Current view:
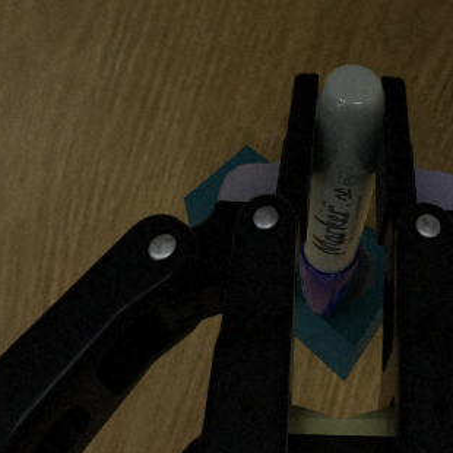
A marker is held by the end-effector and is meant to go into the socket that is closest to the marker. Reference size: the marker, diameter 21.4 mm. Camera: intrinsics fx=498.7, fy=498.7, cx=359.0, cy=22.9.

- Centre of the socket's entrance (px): [340, 267]
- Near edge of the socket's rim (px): [336, 297]
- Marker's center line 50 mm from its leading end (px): [331, 237]
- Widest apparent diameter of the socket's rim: 60 px
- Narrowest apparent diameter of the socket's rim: 57 px
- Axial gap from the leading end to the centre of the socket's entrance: 2.7 mm
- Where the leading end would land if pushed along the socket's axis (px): [322, 297]
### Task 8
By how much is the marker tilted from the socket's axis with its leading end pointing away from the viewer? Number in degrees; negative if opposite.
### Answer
2
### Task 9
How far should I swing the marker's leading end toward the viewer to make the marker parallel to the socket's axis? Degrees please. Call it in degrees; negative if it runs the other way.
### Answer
2
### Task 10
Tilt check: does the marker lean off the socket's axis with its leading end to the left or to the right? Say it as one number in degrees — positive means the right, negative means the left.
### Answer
0
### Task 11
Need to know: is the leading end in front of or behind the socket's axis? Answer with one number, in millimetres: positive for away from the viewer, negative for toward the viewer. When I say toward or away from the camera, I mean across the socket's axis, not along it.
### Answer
-13.5
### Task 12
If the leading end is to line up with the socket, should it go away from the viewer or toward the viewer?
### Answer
Away
